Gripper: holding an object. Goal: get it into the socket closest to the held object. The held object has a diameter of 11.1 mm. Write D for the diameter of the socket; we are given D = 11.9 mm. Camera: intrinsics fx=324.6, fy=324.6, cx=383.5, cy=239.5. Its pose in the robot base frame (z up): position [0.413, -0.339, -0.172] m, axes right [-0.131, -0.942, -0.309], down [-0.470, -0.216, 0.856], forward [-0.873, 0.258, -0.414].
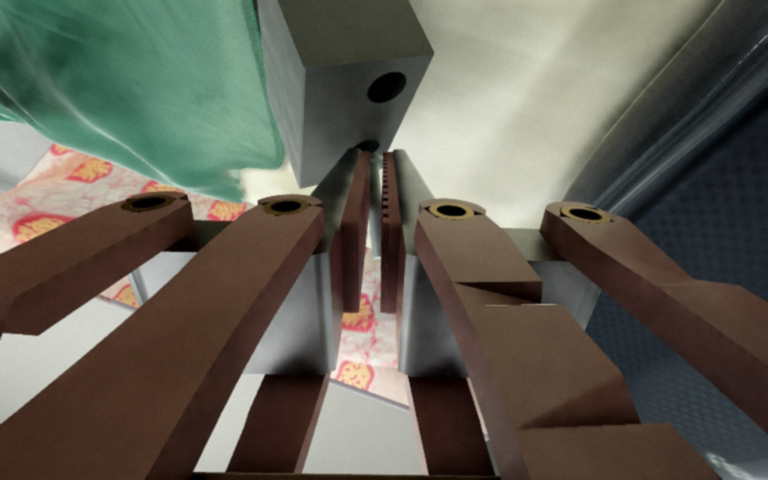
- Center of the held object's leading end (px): (369, 156)
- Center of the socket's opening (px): (365, 149)
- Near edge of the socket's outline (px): (361, 141)
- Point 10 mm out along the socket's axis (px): (374, 172)
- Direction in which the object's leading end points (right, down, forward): [-0.12, -0.97, 0.20]
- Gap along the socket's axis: 5 mm
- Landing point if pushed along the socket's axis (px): (365, 146)
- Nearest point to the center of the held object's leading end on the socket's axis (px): (369, 159)
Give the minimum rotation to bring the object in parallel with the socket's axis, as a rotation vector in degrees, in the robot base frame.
[14, -3, 4]
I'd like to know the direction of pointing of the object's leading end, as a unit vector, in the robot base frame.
[0.30, 0.37, -0.88]
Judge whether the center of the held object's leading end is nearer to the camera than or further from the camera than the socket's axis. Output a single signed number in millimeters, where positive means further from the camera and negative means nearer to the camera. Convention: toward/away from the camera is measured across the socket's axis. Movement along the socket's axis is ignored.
-2
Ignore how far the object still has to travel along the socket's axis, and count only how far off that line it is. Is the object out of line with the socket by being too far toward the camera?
Yes
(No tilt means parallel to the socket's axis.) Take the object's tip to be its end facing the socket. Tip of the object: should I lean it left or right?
Left.
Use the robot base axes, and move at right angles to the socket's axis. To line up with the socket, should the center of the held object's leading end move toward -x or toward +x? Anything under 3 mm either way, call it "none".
none
